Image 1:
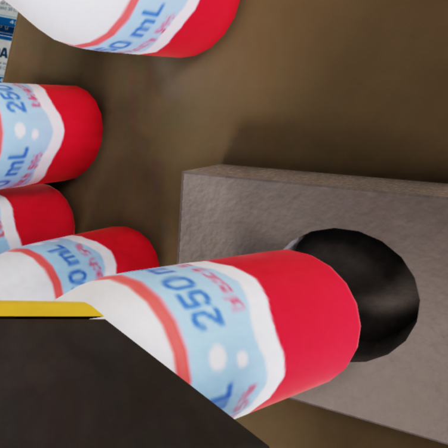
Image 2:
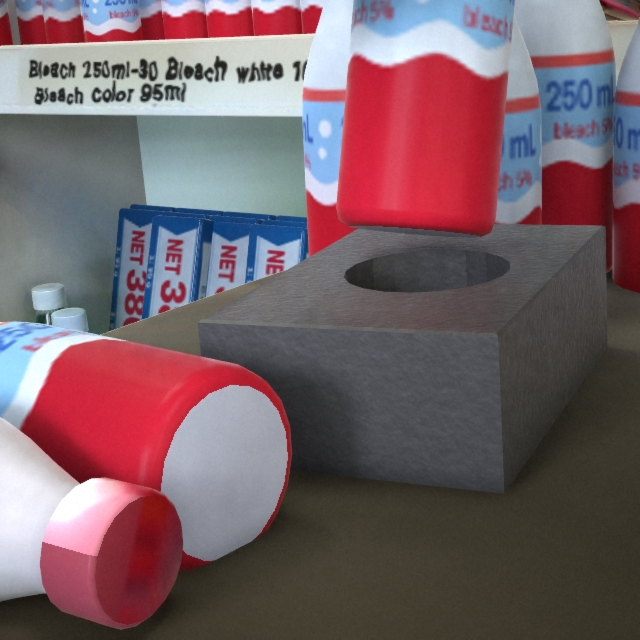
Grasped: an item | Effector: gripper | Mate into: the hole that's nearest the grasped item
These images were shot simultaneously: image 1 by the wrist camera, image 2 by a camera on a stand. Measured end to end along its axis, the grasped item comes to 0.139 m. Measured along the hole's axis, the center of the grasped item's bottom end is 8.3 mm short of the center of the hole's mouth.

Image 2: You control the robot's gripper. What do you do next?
Swing the item's tail end 8° left and 15° closer to the camera, pivoting on its leading end. Shift the item 2.9 mm right and 12.4 mm closer to the camera. Then slide it straight in.
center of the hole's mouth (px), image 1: (338, 295)
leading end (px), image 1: (297, 315)
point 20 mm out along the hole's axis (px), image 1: (323, 311)
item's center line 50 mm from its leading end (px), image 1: (199, 340)
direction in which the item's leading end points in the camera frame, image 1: [0.79, -0.04, 0.61]
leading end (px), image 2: (414, 231)
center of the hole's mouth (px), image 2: (426, 269)
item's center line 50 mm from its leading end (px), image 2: (429, 55)
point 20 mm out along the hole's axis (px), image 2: (423, 198)
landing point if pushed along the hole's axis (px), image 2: (416, 259)
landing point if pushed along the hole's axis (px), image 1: (303, 308)

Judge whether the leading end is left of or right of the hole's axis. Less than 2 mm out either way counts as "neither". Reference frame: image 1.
left

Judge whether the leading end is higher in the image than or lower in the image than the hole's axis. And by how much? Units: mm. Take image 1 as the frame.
lower, 6.6 mm

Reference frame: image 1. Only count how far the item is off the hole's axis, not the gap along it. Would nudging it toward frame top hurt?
No
